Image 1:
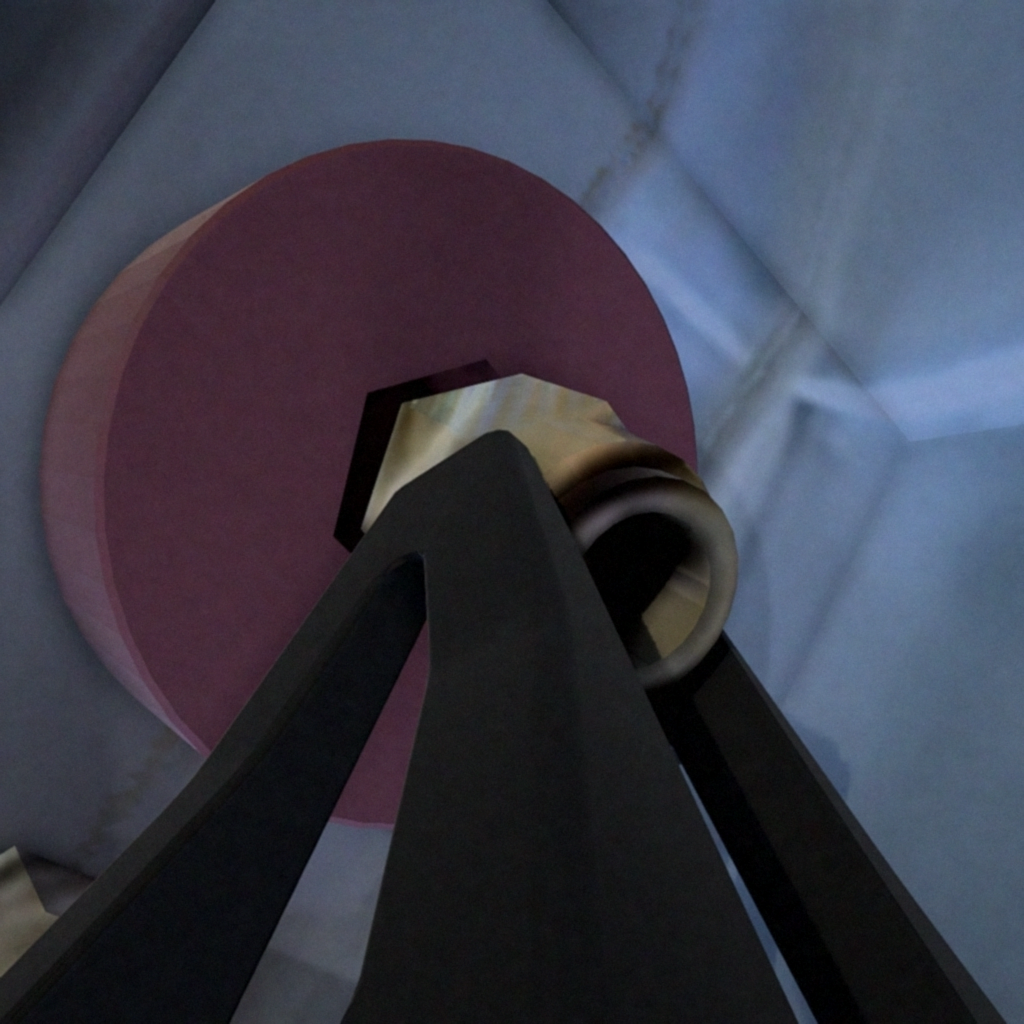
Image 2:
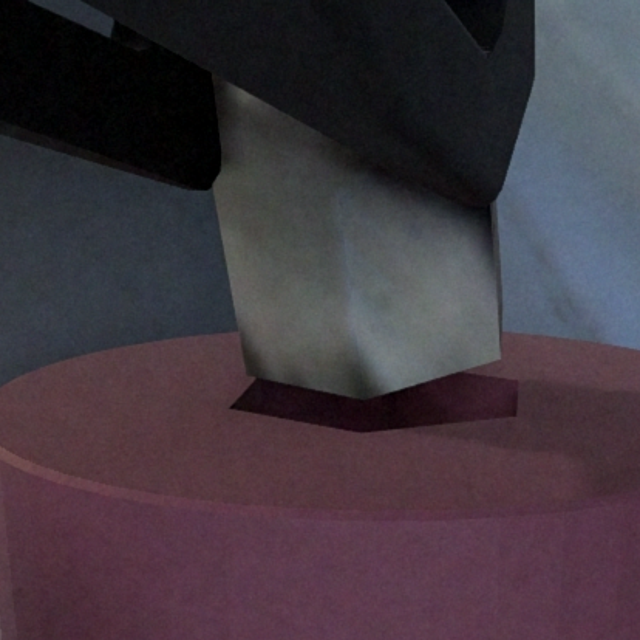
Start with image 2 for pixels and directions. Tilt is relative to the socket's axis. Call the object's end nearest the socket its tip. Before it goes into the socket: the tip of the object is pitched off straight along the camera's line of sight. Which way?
Away from the lens
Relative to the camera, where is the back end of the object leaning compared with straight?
Toward the camera
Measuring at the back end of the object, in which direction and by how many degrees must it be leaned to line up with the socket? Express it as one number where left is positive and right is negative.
-6.5°
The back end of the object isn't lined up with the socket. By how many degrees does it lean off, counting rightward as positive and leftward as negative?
-6.5°
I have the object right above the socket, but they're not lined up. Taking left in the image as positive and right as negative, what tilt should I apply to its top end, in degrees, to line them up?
-6.5°
